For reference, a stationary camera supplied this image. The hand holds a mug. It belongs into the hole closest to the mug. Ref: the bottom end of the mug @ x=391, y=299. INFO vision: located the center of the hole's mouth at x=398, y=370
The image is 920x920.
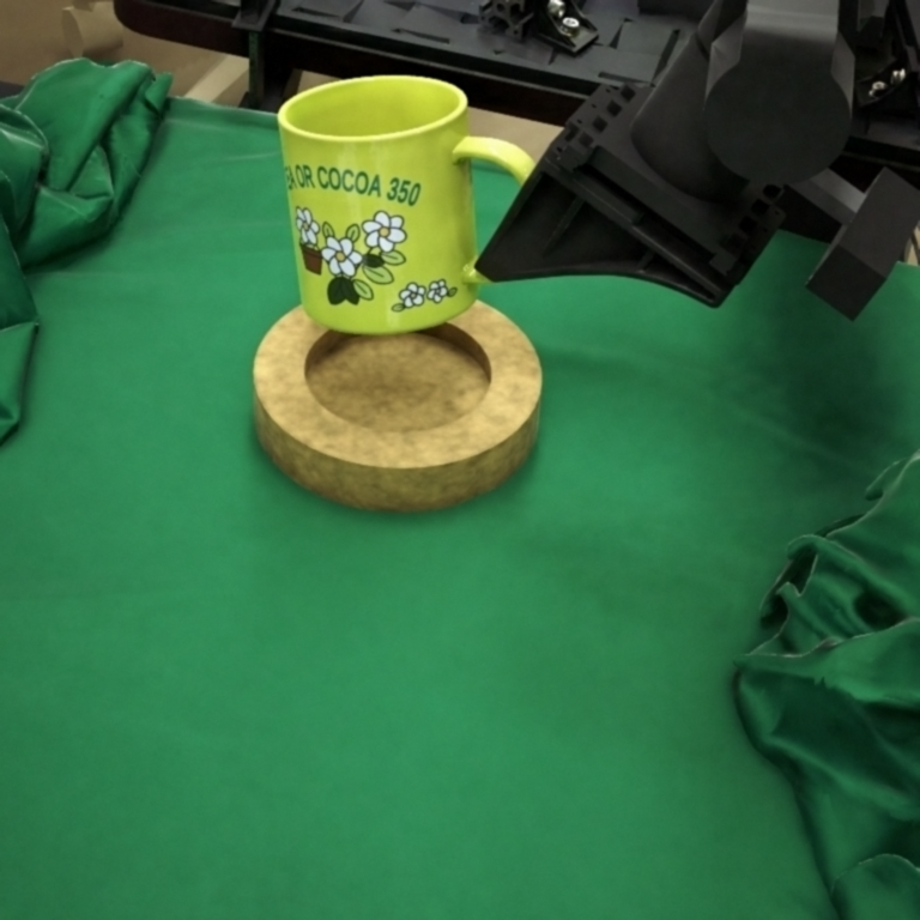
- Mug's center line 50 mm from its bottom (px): x=381, y=200
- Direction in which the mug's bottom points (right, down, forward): [0.08, 0.89, 0.46]
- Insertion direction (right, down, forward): [-0.04, 0.74, 0.67]
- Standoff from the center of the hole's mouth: 42 mm
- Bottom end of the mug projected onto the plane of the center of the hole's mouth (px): x=389, y=368
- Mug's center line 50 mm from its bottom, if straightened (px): x=394, y=213

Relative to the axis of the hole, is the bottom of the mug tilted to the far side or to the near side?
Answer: Near side

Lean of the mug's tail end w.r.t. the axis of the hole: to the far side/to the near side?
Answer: Far side

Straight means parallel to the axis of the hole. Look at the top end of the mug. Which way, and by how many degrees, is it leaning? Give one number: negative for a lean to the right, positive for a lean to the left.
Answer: +7°

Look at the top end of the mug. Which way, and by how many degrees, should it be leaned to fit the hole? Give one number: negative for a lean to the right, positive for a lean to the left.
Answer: -7°
